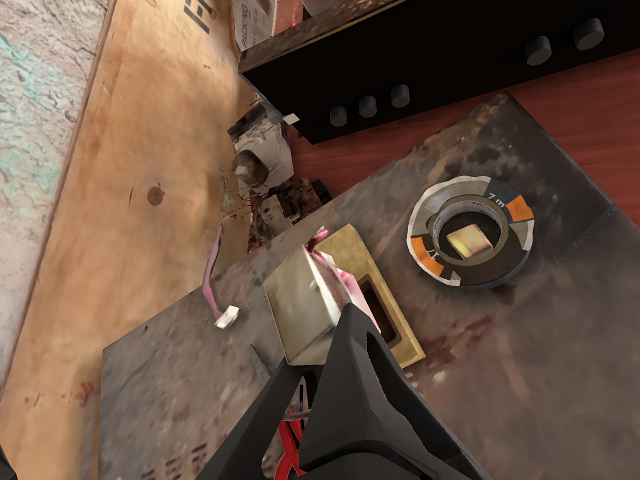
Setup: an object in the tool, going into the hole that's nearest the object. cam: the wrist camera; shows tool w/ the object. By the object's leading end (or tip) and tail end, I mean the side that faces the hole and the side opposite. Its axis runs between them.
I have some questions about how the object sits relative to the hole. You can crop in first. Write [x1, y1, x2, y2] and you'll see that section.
[250, 250, 410, 410]
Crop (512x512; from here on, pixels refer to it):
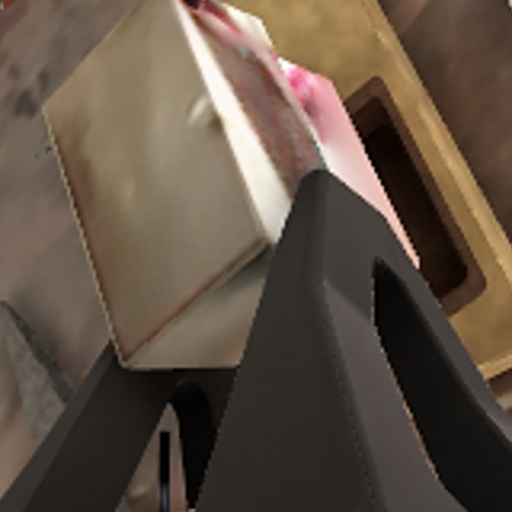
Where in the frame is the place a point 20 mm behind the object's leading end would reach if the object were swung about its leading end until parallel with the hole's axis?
(275, 188)
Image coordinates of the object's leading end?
(328, 206)
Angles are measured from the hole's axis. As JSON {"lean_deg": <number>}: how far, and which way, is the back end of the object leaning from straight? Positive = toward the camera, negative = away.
{"lean_deg": -6}
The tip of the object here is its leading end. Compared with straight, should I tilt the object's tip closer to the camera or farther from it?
Farther from the camera.
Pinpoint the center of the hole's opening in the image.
(372, 218)
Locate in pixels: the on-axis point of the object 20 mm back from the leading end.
(260, 196)
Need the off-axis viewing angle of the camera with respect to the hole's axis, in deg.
22
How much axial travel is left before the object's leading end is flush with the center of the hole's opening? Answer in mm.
18.7 mm
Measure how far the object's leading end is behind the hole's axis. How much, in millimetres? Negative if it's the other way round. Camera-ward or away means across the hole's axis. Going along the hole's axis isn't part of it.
0.4
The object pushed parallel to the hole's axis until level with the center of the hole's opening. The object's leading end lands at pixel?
(370, 219)
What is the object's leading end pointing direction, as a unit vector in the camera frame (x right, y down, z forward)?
[0.59, 0.24, 0.77]
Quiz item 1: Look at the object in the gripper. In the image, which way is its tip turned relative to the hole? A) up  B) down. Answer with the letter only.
A
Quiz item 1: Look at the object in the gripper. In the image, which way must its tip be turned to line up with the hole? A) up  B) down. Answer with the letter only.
B
